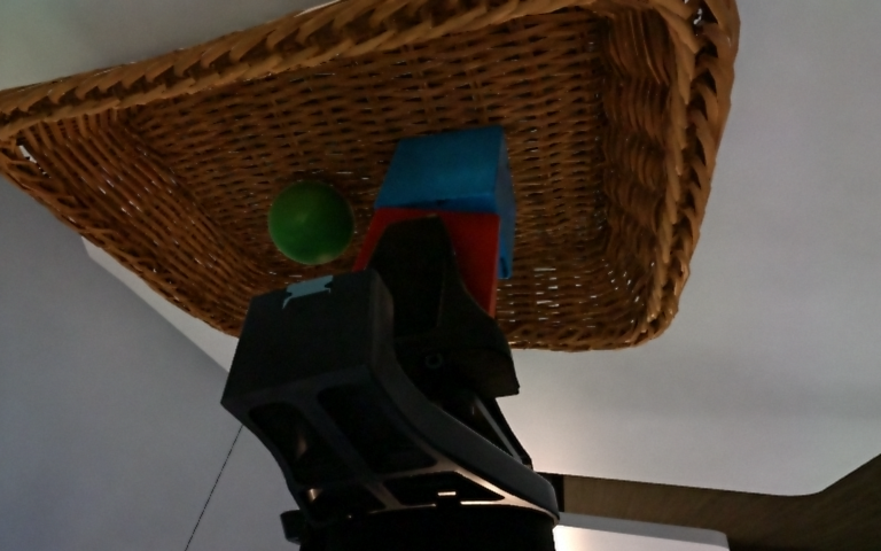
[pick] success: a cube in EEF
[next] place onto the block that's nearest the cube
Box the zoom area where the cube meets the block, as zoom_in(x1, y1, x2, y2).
zoom_in(270, 130, 560, 420)
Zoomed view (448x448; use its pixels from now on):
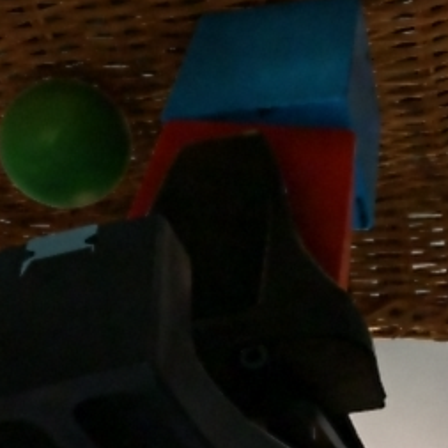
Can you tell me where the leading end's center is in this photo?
(265, 188)
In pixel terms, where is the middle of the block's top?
(272, 178)
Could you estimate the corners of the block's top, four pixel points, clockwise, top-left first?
(157, 118), (346, 98), (374, 231), (216, 238)
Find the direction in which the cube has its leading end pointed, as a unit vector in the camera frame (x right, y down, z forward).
[0.16, -0.76, 0.63]
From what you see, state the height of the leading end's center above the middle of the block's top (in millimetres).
1
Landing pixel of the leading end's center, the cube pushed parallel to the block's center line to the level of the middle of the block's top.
(266, 184)
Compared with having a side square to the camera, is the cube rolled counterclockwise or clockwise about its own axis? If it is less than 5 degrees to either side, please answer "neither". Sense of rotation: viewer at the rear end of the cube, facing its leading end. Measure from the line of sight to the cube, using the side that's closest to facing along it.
counterclockwise
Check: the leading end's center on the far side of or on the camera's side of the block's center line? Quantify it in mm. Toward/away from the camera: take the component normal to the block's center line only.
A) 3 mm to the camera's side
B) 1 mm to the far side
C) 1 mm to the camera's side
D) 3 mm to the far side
D
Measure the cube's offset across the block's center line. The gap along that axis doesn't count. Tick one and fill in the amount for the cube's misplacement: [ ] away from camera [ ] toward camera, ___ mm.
Away from camera, 3 mm
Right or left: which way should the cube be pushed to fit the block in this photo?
It should be pushed to the right.
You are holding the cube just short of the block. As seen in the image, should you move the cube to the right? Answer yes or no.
Yes
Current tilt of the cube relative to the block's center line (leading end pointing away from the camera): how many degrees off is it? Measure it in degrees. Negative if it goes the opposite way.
0
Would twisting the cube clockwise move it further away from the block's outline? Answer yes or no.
Yes
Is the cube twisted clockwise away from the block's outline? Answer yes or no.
Yes
